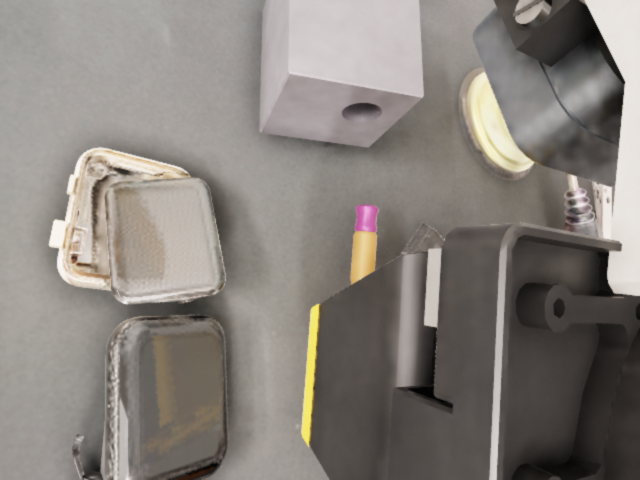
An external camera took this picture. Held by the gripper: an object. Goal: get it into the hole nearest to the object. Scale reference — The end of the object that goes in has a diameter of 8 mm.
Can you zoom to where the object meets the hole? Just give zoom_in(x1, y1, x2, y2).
zoom_in(230, 50, 490, 310)
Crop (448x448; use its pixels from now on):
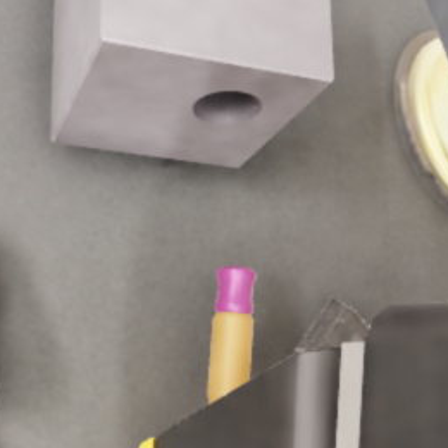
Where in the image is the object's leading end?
(236, 269)
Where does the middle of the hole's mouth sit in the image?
(226, 108)
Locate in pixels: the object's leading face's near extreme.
(236, 265)
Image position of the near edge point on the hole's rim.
(226, 91)
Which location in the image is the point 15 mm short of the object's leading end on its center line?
(231, 344)
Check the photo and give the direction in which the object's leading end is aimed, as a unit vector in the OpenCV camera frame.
[0.08, -0.99, 0.08]
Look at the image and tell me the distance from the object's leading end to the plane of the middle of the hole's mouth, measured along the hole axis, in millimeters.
30.0
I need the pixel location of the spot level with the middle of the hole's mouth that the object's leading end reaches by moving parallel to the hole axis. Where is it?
(233, 128)
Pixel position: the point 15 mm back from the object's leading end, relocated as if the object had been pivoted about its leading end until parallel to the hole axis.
(238, 343)
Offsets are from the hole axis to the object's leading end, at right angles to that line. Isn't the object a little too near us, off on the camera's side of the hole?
No
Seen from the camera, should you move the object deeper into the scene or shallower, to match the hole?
Shallower
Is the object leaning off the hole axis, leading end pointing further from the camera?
No
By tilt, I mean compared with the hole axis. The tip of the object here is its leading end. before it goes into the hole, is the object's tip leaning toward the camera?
yes
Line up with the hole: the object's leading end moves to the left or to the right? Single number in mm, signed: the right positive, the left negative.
-1.3
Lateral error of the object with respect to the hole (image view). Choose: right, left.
Right
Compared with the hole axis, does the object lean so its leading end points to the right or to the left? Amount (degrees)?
5 deg right
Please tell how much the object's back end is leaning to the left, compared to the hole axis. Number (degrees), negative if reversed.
+5
